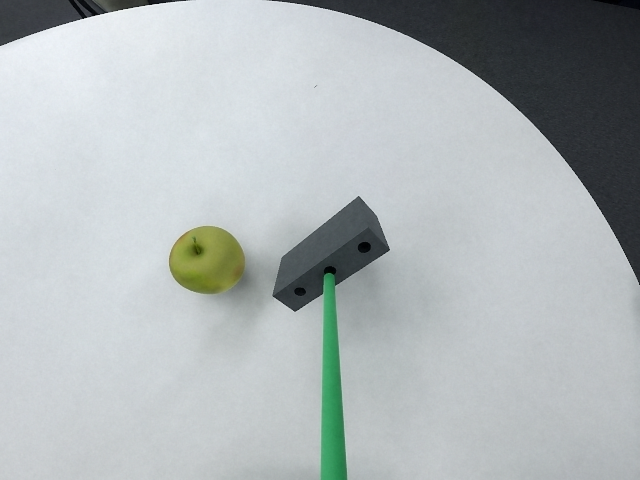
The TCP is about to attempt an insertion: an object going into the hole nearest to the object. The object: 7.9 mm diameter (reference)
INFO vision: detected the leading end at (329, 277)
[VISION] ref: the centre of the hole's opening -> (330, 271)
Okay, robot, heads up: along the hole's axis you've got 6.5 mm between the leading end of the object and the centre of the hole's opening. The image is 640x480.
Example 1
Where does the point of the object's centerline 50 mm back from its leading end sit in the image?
(330, 324)
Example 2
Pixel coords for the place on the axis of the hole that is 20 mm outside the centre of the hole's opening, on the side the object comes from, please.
(330, 290)
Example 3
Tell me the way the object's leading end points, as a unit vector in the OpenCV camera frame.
[0.02, -0.36, 0.93]
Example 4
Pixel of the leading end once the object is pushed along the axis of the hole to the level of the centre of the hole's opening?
(329, 272)
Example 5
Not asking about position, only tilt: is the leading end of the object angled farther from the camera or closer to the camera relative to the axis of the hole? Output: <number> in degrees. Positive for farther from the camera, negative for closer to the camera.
12.2
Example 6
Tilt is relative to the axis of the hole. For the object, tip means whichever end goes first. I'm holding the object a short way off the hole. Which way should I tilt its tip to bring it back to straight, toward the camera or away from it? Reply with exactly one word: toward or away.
toward
